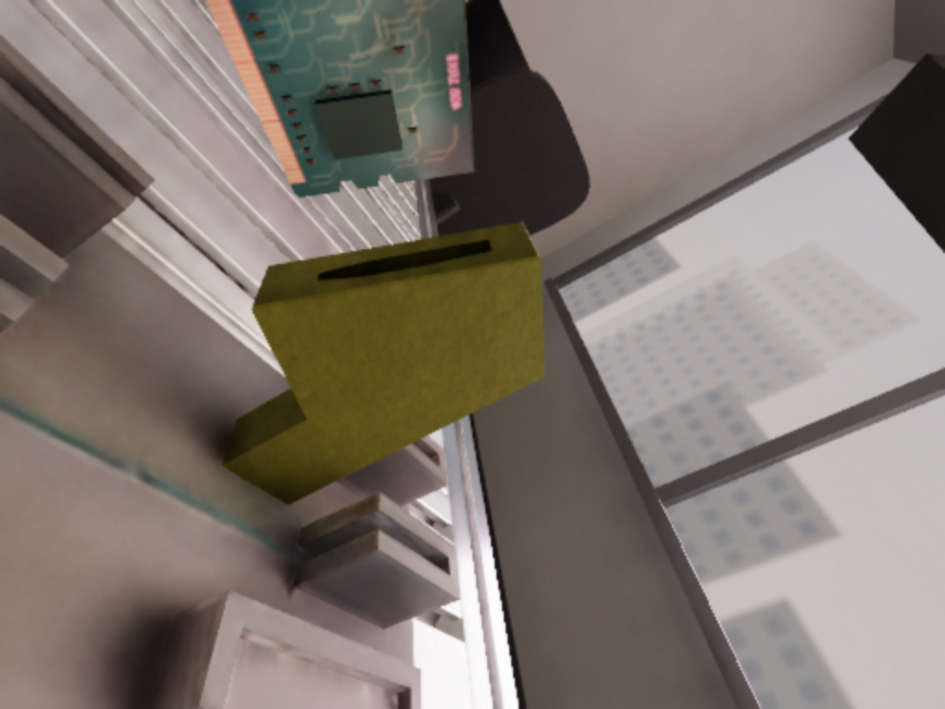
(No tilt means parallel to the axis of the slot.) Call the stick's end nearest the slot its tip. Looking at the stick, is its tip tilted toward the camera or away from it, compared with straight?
away
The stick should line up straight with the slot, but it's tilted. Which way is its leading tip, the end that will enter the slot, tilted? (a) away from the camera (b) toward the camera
a
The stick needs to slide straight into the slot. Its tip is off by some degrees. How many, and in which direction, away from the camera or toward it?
19 degrees, away from the camera.
